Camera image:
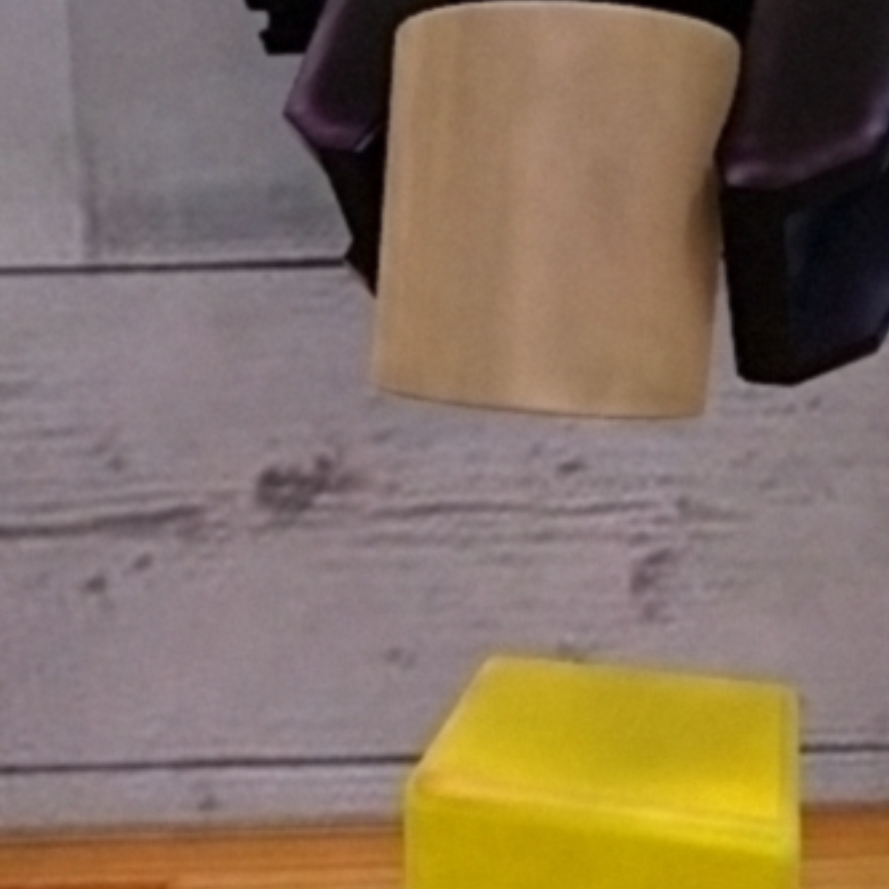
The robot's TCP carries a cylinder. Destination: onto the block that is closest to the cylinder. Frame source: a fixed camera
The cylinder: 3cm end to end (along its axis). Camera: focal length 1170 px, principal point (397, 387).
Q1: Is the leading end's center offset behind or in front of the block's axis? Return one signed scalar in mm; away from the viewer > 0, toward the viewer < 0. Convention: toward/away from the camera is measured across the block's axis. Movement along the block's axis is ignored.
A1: 2.1
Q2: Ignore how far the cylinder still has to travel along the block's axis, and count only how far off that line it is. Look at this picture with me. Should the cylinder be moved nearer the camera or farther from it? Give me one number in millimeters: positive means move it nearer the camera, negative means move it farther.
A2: +2.1 mm
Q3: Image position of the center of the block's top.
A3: (615, 725)
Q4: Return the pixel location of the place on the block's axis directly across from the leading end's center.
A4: (618, 402)
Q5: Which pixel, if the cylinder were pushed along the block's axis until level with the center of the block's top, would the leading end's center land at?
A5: (536, 712)
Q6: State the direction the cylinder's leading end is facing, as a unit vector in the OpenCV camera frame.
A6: [-0.07, 0.99, 0.09]
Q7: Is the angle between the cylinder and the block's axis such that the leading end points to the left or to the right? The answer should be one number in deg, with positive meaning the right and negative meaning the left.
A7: -4.8
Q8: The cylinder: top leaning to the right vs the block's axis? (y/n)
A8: yes
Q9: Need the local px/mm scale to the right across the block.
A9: 11.8
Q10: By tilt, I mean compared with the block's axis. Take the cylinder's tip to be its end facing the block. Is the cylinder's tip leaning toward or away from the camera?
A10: It's leaning toward the camera.
